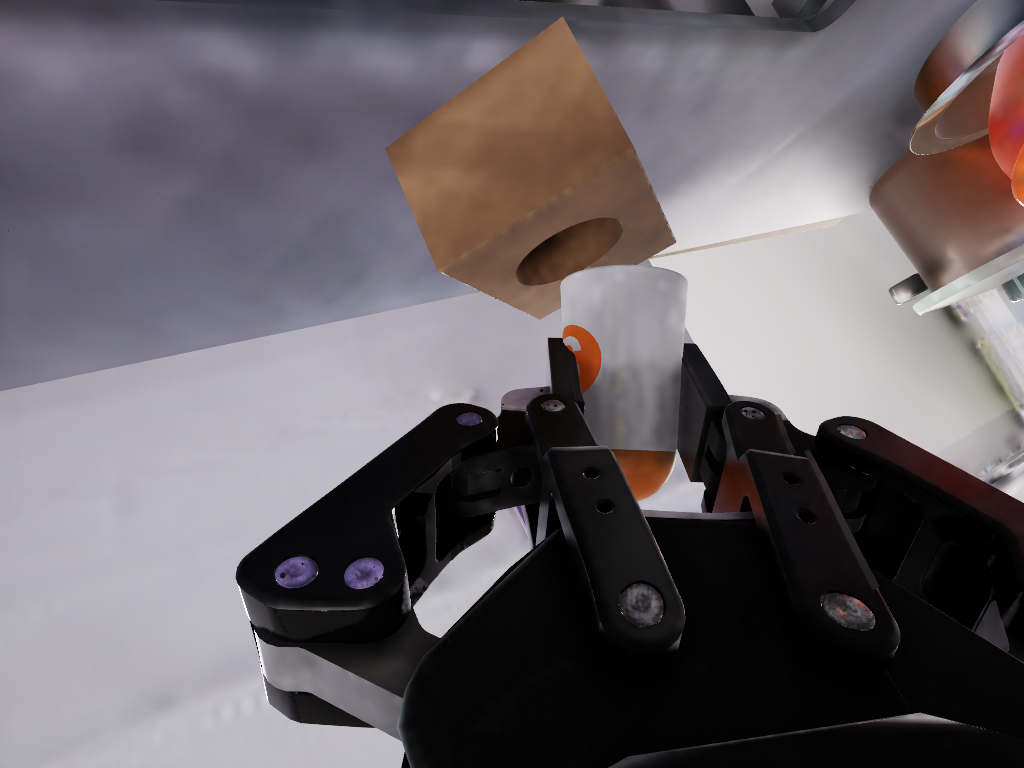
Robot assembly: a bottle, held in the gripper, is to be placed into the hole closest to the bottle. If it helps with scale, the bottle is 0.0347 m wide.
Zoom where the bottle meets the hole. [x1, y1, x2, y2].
[390, 0, 860, 470]
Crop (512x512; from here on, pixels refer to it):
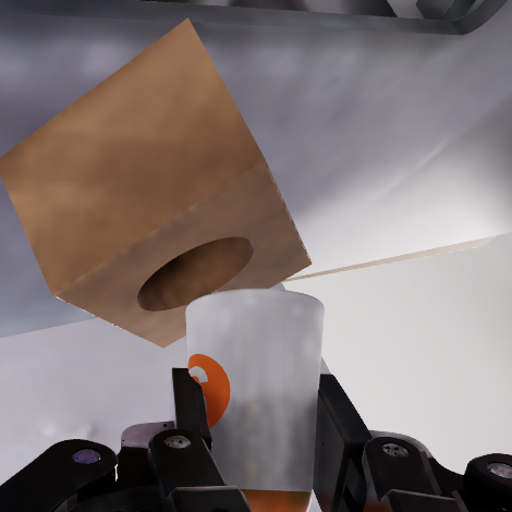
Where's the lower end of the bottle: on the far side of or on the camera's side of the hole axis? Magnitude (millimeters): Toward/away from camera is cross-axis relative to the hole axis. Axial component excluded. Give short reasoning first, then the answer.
Leading end at [254, 308], hole at [195, 276]
Gap along the axis ≈ 20.3 mm
Pushed straight in, it lands at [220, 242]
Its miss has a component of 17.8 px towards the camera
Scale that way ≈ 1.42 px/mm
Offset = 17.8 / 1.42 = 12.5 mm
Final answer: camera's side, 12.5 mm
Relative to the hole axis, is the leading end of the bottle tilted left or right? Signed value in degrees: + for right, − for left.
26
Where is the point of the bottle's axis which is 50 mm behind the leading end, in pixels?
[250, 506]
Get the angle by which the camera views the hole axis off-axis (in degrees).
68°
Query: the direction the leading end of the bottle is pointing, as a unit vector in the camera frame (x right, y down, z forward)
[0.04, -0.99, 0.12]
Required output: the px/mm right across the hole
3.6
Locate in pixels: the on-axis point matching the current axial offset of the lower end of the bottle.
[225, 338]
